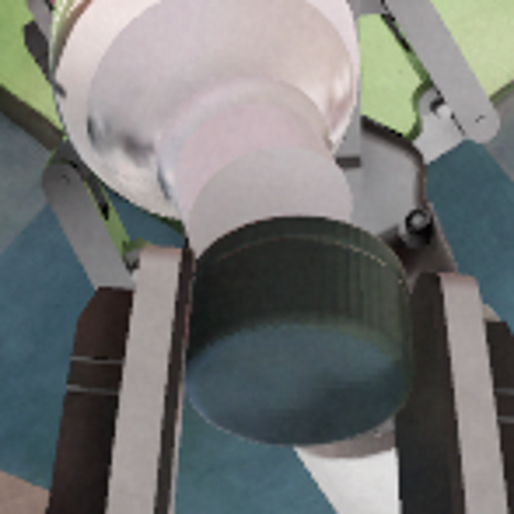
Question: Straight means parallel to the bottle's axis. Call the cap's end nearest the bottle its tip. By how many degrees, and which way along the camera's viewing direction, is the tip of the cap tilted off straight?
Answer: 3° toward the camera

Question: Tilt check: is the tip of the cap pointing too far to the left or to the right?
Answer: right
